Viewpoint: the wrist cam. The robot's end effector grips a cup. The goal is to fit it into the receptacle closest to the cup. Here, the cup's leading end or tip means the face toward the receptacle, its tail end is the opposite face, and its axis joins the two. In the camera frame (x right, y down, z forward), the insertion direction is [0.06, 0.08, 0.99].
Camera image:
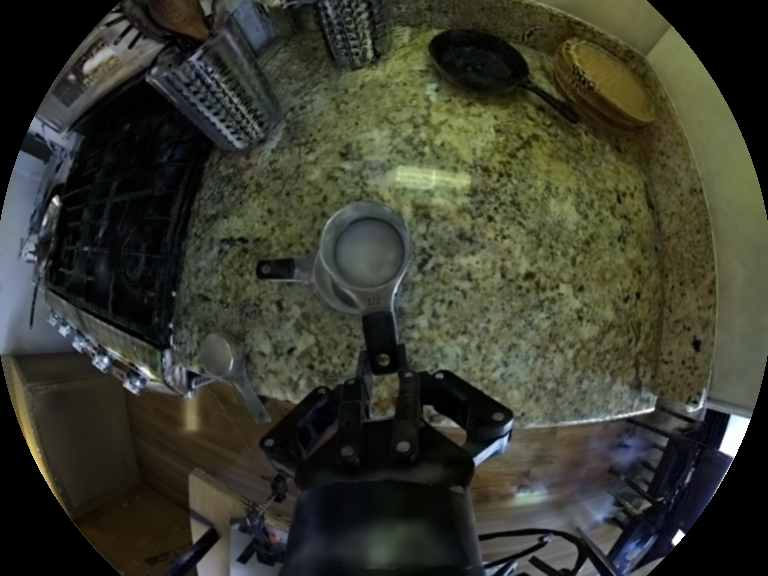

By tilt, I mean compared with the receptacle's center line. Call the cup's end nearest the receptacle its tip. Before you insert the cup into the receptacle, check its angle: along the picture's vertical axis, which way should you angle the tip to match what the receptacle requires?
Down
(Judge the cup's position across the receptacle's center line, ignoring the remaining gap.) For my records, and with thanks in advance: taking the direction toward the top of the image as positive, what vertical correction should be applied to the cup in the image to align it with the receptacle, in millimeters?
-12.7 mm
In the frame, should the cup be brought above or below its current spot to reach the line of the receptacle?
Below
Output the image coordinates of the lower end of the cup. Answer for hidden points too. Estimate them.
(369, 252)
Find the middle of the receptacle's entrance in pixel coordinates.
(357, 268)
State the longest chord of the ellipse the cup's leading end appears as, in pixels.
72 px
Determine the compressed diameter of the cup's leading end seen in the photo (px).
70 px
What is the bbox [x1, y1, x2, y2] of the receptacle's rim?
[314, 224, 403, 314]
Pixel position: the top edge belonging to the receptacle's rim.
(358, 224)
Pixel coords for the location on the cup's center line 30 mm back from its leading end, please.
(365, 246)
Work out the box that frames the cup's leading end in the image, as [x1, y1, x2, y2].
[333, 217, 405, 288]
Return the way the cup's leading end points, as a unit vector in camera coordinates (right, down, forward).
[0.04, 0.02, 1.00]
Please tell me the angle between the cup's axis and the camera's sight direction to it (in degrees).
10°
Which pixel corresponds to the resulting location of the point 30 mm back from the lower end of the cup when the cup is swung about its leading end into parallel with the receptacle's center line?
(364, 243)
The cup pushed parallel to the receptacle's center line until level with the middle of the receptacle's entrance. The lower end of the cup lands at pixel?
(370, 254)
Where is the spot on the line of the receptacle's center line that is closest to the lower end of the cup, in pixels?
(355, 266)
